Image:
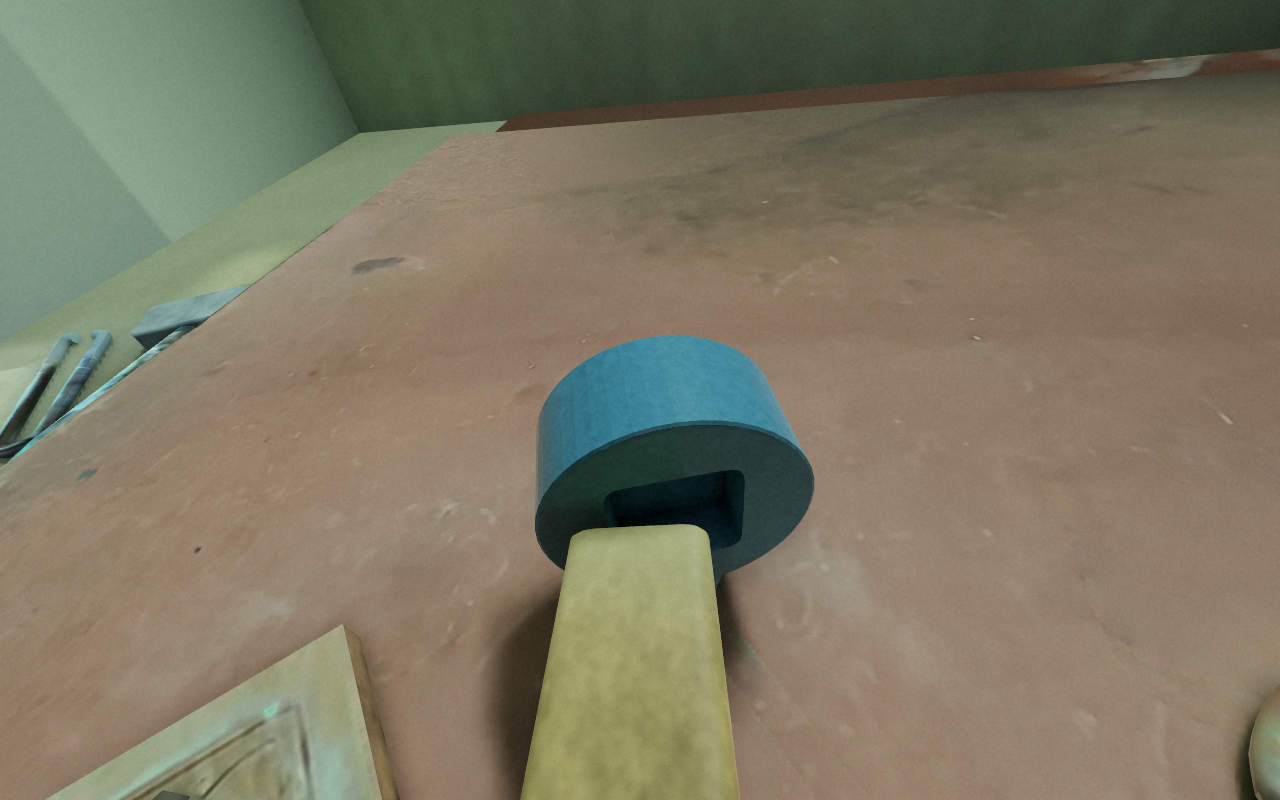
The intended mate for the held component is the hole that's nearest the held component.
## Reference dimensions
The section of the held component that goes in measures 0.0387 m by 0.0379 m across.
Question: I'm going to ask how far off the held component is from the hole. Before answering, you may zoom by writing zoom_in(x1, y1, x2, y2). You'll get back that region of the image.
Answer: zoom_in(410, 350, 840, 780)
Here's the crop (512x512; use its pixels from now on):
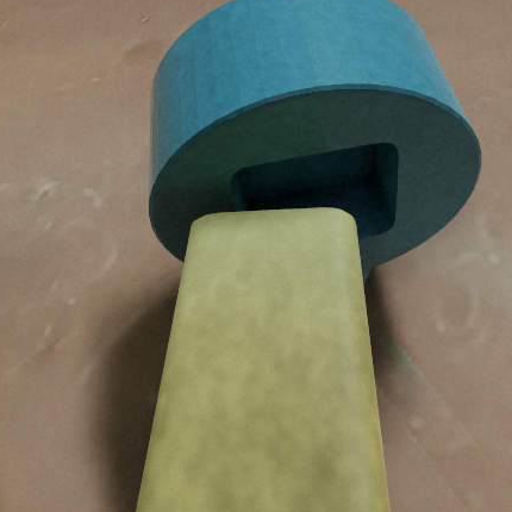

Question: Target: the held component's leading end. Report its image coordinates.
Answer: (280, 251)

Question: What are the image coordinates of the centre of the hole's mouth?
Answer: (318, 204)

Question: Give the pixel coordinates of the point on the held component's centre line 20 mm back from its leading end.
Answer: (278, 335)

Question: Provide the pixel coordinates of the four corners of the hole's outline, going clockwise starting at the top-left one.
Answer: (225, 170), (399, 138), (395, 231), (251, 259)

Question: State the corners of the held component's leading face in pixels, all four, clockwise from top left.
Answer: (190, 210), (350, 201), (358, 287), (221, 293)

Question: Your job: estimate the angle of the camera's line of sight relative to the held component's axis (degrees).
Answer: 58

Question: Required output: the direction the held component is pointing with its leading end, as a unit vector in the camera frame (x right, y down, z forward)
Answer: [0.03, -0.65, 0.76]

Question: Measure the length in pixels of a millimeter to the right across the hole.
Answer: 4.1

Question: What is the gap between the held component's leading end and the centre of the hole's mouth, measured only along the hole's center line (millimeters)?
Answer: 7.9

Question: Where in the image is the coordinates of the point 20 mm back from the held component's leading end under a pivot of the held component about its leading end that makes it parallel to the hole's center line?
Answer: (293, 336)

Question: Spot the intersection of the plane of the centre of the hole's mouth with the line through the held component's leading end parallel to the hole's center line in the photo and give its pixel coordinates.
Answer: (275, 222)

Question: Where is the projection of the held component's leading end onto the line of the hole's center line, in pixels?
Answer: (325, 232)

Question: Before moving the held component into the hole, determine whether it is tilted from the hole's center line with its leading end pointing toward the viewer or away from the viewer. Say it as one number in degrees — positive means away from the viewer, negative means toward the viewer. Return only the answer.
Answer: 4

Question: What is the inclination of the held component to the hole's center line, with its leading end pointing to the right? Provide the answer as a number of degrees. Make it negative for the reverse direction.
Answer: 9

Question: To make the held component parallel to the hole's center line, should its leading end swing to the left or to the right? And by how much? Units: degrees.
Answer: 9 degrees left

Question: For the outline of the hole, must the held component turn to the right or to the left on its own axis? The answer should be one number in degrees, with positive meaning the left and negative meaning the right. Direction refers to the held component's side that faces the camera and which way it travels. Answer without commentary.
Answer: -1

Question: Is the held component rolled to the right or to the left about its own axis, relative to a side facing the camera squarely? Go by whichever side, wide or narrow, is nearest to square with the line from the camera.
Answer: Left

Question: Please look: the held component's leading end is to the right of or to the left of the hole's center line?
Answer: Left

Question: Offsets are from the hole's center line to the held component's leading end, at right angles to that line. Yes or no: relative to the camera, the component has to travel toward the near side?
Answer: Yes
